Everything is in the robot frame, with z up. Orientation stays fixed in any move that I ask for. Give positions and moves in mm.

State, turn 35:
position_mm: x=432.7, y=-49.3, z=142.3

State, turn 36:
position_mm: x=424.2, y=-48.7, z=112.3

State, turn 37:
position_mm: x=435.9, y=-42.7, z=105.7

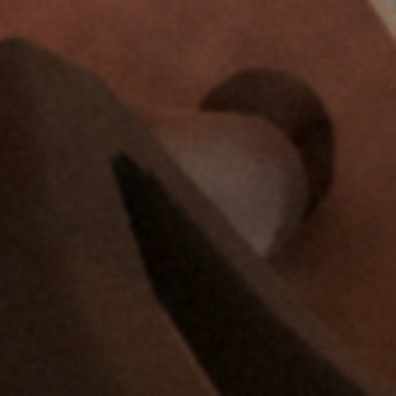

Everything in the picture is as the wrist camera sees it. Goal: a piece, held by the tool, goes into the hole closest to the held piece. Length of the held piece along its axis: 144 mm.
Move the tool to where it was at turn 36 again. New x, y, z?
x=424.2, y=-48.7, z=112.3
